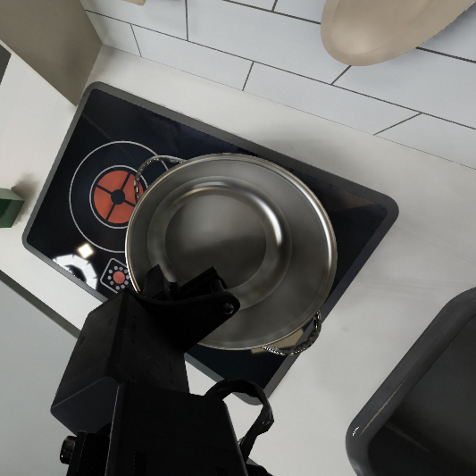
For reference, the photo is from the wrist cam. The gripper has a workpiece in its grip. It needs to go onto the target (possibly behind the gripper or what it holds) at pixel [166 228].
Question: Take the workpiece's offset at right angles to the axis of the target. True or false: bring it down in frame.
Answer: False
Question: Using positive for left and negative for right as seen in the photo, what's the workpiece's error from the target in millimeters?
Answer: -39 mm
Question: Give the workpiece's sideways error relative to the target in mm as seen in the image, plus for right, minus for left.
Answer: +39 mm
